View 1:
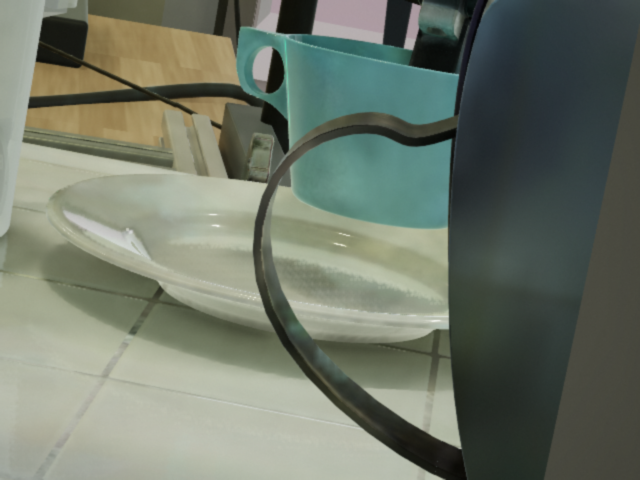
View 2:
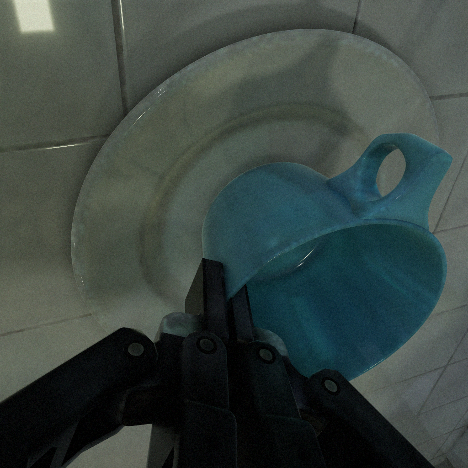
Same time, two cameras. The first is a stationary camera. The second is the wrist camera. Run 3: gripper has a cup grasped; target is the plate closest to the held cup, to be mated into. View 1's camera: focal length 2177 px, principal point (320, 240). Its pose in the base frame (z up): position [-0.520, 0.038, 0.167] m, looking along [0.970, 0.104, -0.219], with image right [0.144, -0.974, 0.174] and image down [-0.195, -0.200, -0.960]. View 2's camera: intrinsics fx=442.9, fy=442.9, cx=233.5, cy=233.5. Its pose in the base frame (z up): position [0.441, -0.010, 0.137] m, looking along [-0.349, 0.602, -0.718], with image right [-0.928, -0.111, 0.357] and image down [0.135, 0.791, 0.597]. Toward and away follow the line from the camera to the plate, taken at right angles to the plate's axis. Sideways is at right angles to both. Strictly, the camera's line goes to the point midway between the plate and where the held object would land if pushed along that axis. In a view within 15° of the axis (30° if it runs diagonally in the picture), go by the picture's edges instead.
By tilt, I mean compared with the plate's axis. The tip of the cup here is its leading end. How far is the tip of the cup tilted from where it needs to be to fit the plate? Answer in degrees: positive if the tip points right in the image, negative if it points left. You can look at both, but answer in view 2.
+2°
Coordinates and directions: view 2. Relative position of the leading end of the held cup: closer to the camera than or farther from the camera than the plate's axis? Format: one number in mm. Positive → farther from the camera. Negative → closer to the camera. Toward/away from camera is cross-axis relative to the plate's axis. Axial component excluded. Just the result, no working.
-25.8
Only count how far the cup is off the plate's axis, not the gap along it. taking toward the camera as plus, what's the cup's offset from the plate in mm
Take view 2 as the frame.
+25.8 mm
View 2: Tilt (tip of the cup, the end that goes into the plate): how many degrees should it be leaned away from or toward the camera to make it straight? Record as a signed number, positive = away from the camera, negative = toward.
-3°
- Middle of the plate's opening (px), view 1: (310, 243)
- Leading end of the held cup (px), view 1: (372, 211)
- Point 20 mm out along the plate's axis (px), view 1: (319, 195)
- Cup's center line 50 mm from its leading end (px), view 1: (397, 92)
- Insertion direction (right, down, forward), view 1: [-0.17, 0.96, 0.22]
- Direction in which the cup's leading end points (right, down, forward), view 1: [-0.20, 0.97, 0.17]
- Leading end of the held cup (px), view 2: (269, 222)
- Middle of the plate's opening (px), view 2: (275, 234)
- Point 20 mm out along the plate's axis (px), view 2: (292, 258)
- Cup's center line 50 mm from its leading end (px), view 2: (315, 295)
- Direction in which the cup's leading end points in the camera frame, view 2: [-0.31, -0.59, 0.75]
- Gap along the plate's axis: 15.1 mm
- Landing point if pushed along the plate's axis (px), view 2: (257, 205)
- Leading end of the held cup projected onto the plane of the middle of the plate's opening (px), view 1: (366, 246)
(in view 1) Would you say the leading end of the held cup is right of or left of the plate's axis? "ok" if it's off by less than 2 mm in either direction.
Right
